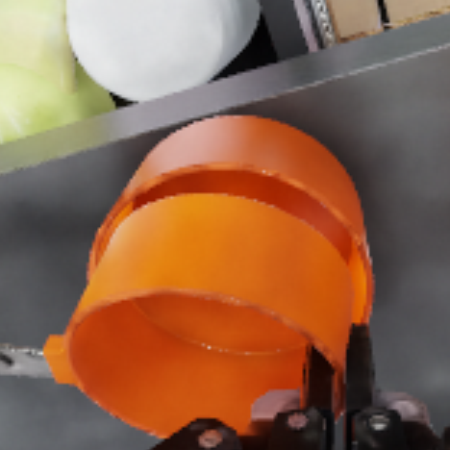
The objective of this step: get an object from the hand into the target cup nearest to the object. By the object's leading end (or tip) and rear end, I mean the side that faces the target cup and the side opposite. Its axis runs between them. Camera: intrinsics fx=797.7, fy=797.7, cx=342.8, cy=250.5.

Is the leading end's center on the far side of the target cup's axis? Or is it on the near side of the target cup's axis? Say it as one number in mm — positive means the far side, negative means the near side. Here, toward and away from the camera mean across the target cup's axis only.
-15.2
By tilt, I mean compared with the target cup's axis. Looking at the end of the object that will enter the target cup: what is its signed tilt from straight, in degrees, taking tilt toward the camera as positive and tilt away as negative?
19°
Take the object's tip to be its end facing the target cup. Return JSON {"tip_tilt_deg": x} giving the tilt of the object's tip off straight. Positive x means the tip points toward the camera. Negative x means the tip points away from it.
{"tip_tilt_deg": 19}
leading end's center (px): [231, 280]
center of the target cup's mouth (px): [231, 294]
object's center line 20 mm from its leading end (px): [217, 336]
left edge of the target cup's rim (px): [94, 267]
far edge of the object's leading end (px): [219, 347]
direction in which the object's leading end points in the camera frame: [0.10, -0.74, 0.67]
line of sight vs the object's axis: 52 deg
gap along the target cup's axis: 15.6 mm
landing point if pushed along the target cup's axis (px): [237, 252]
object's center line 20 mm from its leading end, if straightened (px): [223, 320]
